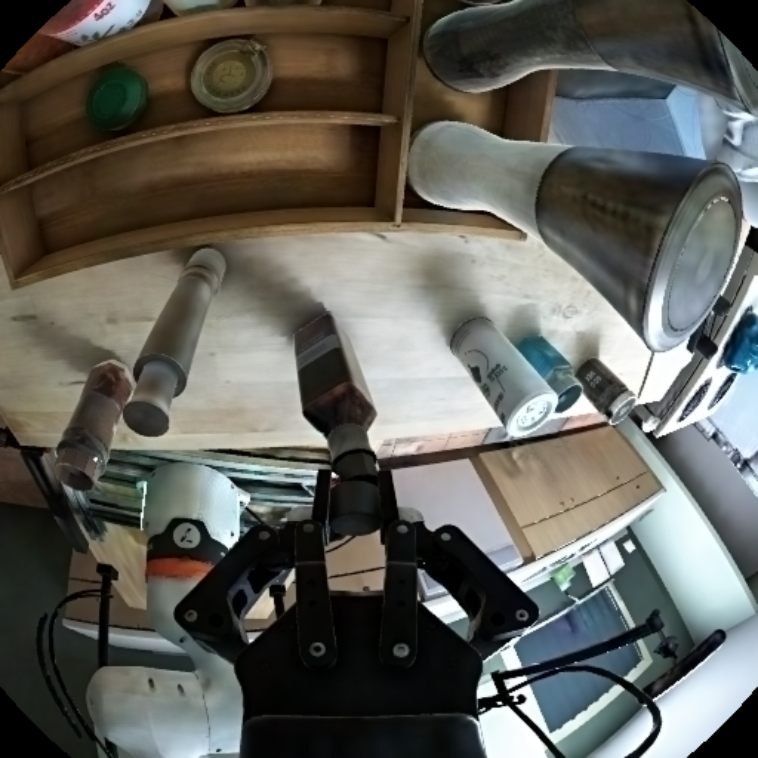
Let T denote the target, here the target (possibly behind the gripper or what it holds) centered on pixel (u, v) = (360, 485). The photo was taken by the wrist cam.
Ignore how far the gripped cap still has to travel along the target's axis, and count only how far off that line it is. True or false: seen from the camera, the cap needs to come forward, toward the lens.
False
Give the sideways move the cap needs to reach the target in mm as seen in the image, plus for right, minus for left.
+4.1 mm
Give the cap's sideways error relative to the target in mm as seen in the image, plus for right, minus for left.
-4.1 mm
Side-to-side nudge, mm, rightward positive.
4.1 mm
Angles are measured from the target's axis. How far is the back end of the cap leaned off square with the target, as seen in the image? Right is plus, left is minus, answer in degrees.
-12°
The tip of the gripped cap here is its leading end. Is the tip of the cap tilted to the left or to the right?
The tip is tilted to the right.
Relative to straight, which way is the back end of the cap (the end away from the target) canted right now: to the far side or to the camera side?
Camera side
